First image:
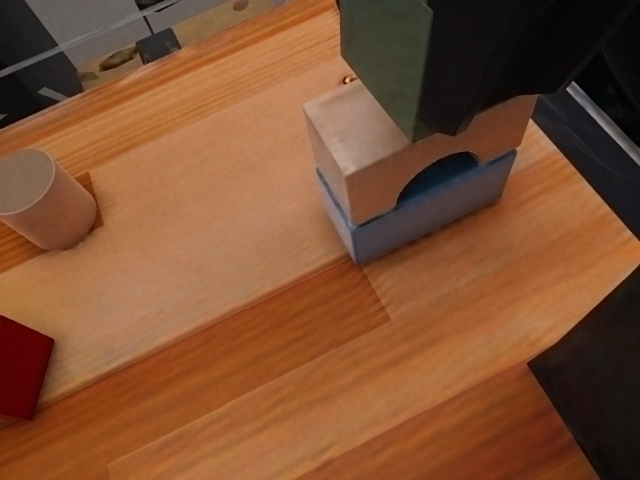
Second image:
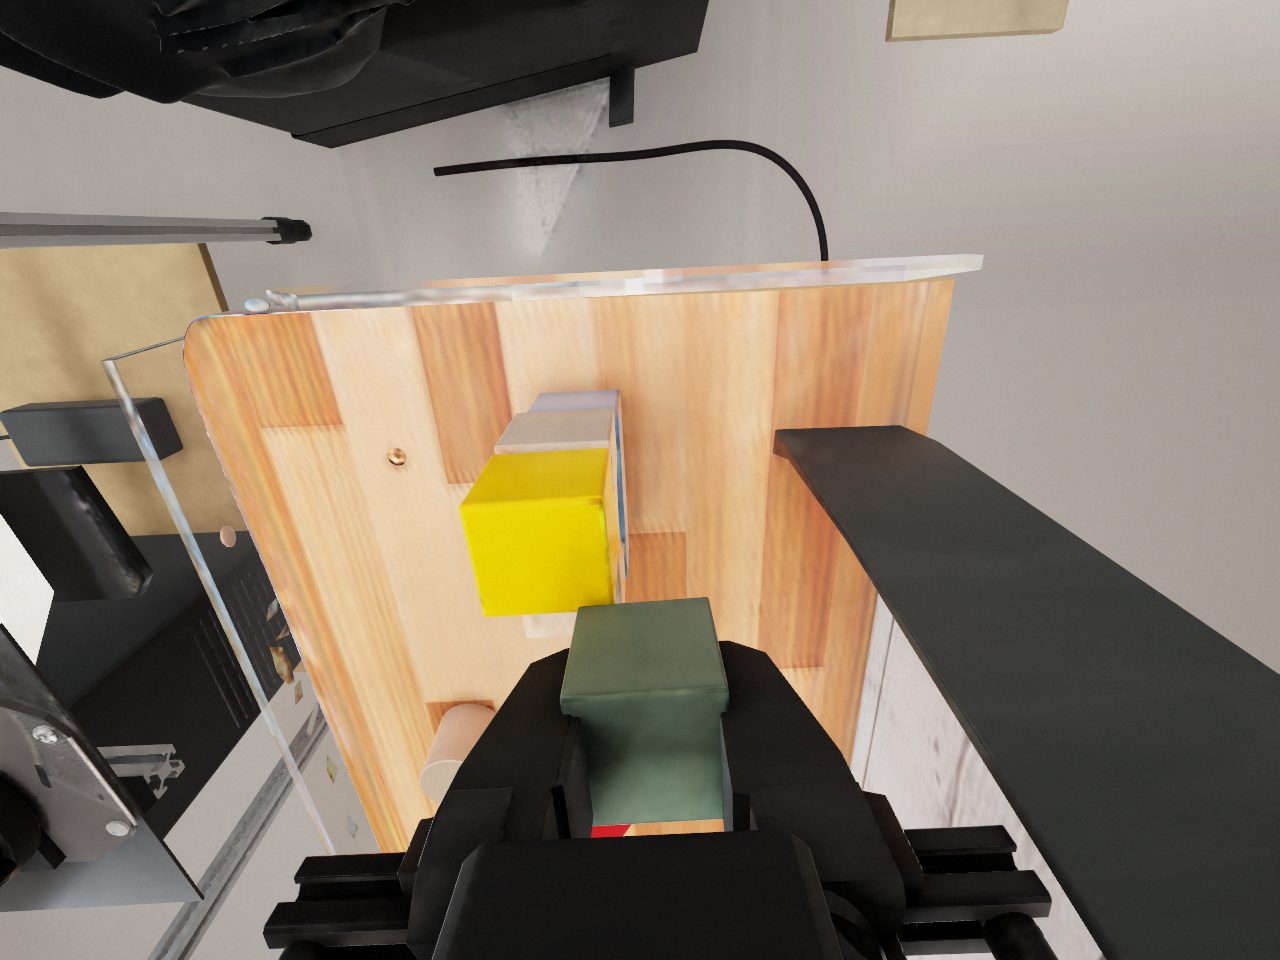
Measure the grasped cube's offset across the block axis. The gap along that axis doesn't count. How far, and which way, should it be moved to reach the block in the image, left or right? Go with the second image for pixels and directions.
20.7 mm left
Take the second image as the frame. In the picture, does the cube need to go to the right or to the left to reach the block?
It needs to go to the left.
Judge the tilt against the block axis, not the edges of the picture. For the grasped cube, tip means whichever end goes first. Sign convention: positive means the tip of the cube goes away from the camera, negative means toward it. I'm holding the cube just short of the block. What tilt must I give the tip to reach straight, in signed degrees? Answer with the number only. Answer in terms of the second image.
-5
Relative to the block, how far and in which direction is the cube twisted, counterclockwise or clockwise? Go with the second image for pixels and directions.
It's twisted 2° counterclockwise.
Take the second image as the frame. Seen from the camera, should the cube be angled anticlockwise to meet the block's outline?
No
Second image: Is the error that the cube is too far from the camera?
No
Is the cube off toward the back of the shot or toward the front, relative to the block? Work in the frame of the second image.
Toward the front
